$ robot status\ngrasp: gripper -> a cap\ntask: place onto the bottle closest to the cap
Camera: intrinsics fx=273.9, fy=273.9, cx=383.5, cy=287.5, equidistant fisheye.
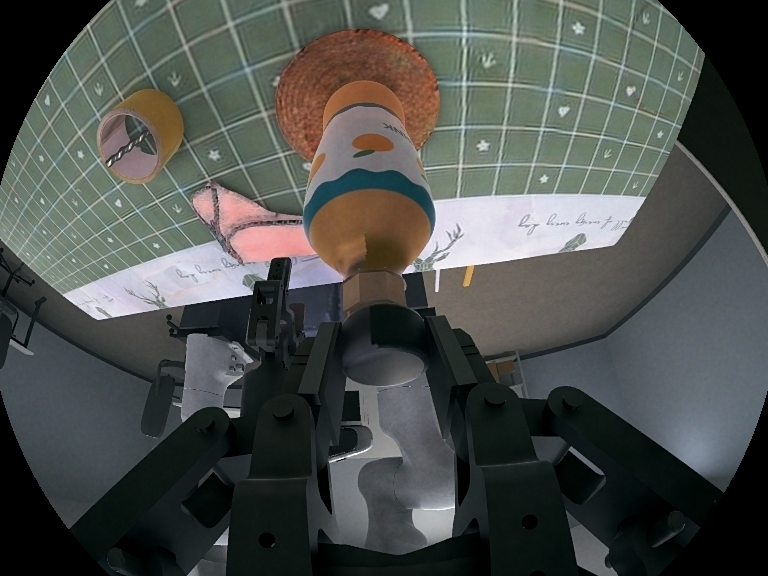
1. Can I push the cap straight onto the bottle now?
Not yet. Tilt the cap's tail end 13° away from the camera, pivoting on its leading end. Shift the cap 3 mm left. Then push it straight on.
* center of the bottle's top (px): (375, 316)
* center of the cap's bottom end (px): (382, 327)
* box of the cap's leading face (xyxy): [342, 300, 423, 348]
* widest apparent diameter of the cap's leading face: 81 px
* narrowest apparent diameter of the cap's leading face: 49 px
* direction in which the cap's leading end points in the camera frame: [-0.06, -0.71, 0.70]
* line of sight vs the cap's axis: 53°
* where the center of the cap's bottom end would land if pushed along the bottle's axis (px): (381, 315)
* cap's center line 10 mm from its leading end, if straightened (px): (385, 353)
